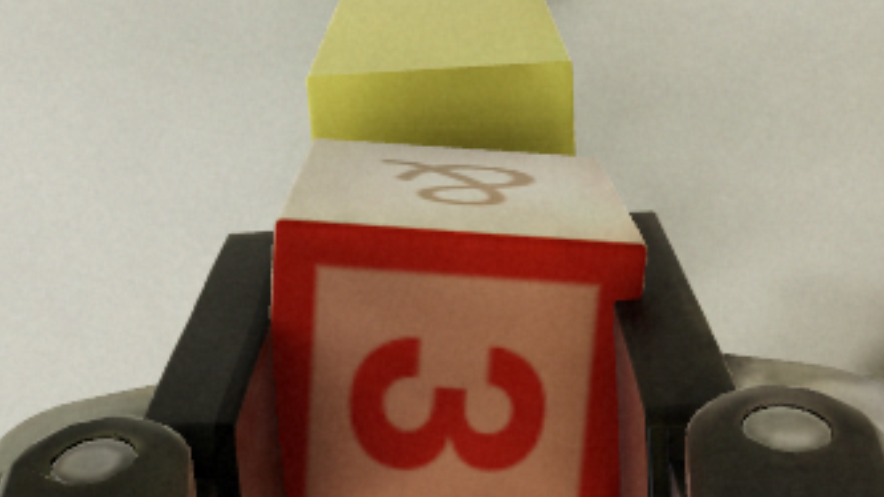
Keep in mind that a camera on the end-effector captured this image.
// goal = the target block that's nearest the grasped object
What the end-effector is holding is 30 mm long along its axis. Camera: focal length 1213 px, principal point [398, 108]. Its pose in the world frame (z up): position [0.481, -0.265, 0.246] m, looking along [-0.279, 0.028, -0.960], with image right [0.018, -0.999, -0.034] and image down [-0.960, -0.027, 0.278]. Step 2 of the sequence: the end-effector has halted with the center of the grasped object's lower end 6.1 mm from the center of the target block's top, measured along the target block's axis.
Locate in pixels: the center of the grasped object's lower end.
[445, 284]
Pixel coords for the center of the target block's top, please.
[446, 195]
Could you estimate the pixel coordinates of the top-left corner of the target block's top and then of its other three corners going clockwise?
[302, 75], [574, 58], [582, 309], [326, 322]
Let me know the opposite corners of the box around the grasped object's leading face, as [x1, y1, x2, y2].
[298, 136, 600, 425]
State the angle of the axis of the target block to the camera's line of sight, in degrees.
20
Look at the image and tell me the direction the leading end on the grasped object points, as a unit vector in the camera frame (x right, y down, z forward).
[0.03, -0.19, 0.98]
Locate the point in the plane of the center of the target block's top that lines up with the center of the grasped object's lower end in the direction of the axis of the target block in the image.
[445, 261]
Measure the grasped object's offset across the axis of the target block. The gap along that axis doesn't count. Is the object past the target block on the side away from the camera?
Yes
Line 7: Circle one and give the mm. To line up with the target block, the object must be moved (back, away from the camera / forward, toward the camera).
Forward, toward the camera, 8 mm
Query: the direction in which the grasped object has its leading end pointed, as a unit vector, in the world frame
[-0.09, 0.00, -1.00]
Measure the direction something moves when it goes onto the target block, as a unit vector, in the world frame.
[0.00, 0.00, -1.00]
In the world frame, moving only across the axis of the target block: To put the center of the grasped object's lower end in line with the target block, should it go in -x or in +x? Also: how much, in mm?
8 mm +x
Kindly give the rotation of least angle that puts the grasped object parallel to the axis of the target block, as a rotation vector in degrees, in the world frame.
[0, -5, 0]
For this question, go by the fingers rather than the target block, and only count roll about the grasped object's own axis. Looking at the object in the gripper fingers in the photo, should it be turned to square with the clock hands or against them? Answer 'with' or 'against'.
against
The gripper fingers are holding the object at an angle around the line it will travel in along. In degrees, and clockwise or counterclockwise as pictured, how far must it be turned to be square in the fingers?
8 degrees, counterclockwise
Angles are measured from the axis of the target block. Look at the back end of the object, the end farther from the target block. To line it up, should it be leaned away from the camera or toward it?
Away
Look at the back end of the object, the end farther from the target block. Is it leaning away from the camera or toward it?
Toward it
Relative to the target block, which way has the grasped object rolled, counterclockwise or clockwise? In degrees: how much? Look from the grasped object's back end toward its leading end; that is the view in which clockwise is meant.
7 degrees clockwise
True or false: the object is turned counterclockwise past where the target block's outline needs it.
False
